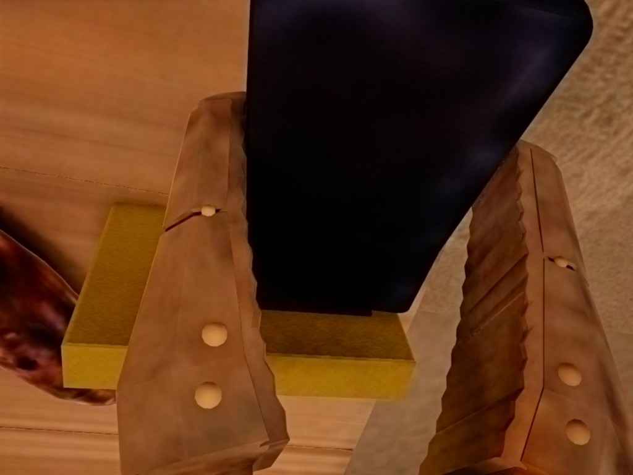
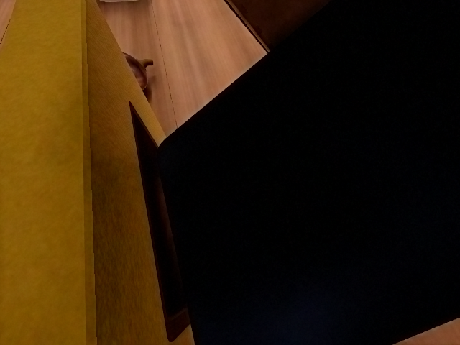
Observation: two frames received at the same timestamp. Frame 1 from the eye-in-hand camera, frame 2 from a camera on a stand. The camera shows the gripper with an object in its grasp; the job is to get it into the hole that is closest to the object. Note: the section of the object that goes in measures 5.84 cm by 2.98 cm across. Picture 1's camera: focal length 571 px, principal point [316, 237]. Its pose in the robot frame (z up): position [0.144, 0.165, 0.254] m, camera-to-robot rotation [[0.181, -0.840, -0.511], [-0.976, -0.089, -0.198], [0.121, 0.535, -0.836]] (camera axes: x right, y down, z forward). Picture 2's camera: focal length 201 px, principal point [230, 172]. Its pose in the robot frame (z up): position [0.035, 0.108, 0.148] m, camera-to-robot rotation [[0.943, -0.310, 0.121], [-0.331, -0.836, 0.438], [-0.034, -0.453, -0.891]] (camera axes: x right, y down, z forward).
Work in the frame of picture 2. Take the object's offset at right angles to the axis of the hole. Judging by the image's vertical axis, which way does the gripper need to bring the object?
Up

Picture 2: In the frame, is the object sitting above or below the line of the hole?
Below

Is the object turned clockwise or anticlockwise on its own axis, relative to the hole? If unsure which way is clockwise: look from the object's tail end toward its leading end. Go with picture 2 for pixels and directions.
clockwise

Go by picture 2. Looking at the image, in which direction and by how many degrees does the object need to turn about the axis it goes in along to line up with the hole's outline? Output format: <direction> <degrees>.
counterclockwise 7

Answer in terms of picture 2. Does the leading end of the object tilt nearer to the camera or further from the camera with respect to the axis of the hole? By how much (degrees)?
further, 24°

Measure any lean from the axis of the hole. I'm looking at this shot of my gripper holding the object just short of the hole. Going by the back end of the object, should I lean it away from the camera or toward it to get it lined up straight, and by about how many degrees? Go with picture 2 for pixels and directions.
Away from the camera, 24°

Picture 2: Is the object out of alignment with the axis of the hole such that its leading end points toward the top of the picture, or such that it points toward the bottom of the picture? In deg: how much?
down, 12°

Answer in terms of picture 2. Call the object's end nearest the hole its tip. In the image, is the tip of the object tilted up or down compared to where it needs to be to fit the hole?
down

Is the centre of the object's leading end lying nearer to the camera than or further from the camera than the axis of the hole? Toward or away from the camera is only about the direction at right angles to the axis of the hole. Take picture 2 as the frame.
nearer

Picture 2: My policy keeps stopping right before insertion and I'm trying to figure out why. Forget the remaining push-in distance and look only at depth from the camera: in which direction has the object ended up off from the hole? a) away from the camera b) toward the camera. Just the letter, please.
b
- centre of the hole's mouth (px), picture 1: [275, 278]
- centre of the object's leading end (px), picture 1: [327, 269]
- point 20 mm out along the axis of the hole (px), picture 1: [283, 233]
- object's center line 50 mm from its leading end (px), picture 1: [354, 187]
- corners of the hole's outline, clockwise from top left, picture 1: [193, 246], [347, 259], [363, 312], [187, 301]
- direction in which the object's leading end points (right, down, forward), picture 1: [-0.14, 0.52, 0.84]
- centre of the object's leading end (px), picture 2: [206, 242]
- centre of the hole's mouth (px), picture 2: [165, 207]
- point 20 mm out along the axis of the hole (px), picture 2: [220, 189]
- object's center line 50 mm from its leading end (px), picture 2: [381, 139]
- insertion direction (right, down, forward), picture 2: [-0.94, 0.31, -0.12]
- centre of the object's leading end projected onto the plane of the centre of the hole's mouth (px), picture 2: [169, 256]
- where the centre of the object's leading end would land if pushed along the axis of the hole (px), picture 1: [322, 293]

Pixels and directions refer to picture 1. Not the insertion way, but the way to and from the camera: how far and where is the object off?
3 mm too close to the camera

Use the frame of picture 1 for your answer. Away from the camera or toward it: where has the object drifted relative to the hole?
Toward it
